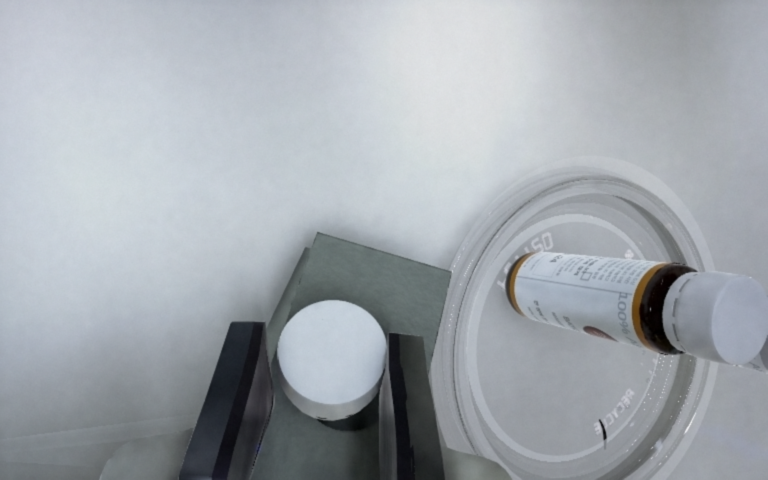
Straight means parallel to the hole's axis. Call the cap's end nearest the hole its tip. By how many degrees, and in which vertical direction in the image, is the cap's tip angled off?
6° down
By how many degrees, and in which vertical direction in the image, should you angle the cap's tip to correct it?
6° up
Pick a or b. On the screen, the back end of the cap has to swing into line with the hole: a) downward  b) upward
a
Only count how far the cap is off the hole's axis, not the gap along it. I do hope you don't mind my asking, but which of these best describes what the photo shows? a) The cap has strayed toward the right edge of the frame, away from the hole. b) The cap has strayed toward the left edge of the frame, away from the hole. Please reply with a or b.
b
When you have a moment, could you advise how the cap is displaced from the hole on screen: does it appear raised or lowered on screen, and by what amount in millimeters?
Lowered, 1.2 mm
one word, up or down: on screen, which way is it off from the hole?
down
